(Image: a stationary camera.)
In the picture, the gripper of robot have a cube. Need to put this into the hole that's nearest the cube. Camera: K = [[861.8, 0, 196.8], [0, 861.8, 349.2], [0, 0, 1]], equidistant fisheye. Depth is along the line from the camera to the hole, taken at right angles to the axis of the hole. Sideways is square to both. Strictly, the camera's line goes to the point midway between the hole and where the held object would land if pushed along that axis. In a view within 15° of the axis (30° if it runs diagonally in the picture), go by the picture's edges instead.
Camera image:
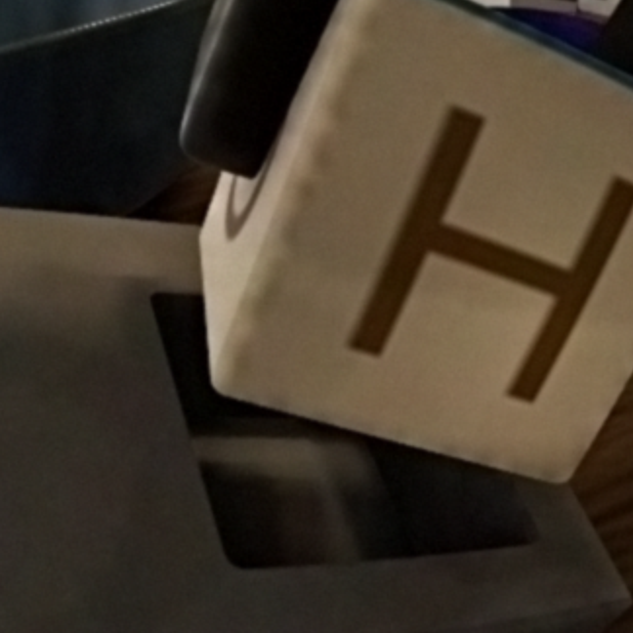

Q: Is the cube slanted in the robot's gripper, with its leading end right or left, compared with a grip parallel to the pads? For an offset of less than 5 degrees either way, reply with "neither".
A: neither
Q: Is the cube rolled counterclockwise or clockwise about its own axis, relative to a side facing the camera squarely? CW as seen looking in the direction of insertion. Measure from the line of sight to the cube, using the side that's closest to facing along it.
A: Counterclockwise
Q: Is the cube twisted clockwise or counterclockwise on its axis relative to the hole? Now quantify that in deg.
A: Clockwise, 16 degrees
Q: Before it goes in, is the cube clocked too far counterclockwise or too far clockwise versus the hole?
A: clockwise
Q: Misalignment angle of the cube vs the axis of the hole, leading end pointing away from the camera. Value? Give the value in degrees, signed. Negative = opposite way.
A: -13
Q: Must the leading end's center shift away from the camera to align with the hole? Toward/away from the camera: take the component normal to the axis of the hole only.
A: Yes
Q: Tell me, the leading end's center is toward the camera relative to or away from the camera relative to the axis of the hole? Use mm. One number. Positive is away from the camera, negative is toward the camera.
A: -1.1
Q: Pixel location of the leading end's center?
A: (364, 353)
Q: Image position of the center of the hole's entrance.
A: (344, 414)
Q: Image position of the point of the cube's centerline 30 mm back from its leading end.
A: (503, 31)
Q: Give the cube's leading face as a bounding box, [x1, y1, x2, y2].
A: [195, 241, 568, 493]
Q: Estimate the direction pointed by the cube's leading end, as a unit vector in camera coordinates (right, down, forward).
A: [-0.31, 0.85, 0.43]
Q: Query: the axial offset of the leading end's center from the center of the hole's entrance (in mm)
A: 8.1 mm
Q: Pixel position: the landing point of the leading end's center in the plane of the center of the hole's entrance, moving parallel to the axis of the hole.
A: (330, 415)
